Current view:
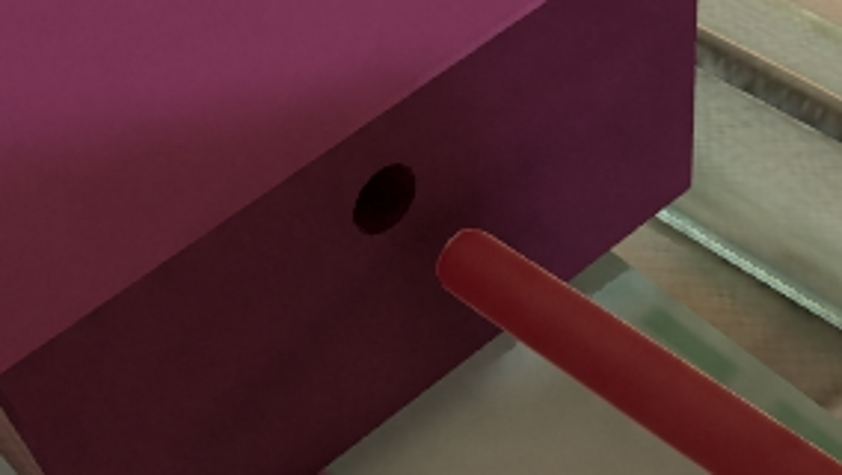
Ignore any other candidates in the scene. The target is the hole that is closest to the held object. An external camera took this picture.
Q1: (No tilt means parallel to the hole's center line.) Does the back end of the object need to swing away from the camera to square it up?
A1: No
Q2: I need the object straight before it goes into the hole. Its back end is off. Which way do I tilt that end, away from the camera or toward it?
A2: Toward the camera.
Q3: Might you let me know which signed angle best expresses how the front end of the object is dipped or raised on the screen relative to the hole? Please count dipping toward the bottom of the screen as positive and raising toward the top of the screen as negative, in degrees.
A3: +4°
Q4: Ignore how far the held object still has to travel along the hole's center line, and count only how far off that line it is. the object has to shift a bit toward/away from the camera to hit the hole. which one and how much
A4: toward, 3.1 mm
